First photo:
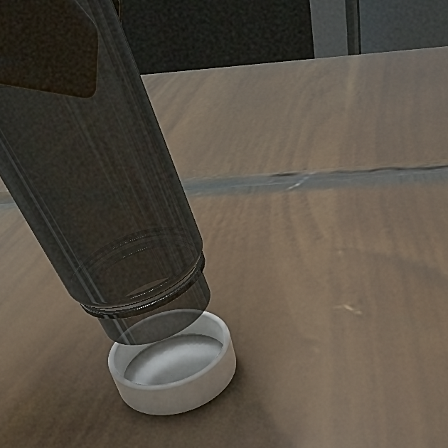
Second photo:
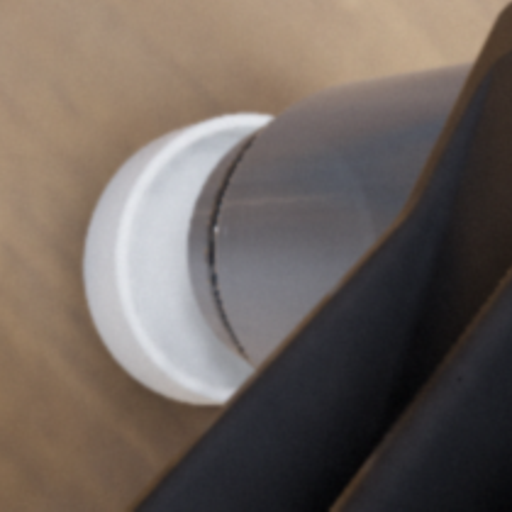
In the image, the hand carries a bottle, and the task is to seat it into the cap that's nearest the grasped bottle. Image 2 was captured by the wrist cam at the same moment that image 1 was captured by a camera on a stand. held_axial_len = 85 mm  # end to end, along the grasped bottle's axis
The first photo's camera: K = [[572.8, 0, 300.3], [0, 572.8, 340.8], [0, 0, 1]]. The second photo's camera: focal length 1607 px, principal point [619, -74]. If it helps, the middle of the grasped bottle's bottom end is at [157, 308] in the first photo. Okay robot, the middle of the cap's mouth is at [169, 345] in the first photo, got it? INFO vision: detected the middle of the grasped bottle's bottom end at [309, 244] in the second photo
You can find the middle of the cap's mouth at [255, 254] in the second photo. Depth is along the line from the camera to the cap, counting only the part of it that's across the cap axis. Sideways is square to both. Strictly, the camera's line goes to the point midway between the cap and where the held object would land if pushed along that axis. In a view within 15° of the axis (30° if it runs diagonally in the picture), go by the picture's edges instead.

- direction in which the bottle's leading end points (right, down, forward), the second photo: [-0.59, 0.15, 0.79]
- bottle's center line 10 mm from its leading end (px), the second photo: [348, 244]

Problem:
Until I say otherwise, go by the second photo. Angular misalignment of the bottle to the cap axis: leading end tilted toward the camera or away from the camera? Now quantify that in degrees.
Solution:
4° away

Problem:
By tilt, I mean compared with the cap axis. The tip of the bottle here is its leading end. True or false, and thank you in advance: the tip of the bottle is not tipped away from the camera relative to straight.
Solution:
False
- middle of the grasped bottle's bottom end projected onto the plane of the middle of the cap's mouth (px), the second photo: [257, 253]
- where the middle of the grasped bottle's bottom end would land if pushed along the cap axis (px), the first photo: [170, 345]

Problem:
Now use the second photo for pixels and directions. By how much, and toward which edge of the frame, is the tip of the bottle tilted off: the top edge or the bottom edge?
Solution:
4° toward the top edge

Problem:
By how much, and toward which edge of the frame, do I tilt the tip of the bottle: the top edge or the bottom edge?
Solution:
4° toward the bottom edge
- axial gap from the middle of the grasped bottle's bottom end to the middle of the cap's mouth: 13.2 mm
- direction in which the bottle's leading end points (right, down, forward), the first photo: [0.22, 0.75, 0.63]
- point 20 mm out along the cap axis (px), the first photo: [149, 288]
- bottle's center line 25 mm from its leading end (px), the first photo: [119, 229]
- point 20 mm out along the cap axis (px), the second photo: [336, 240]
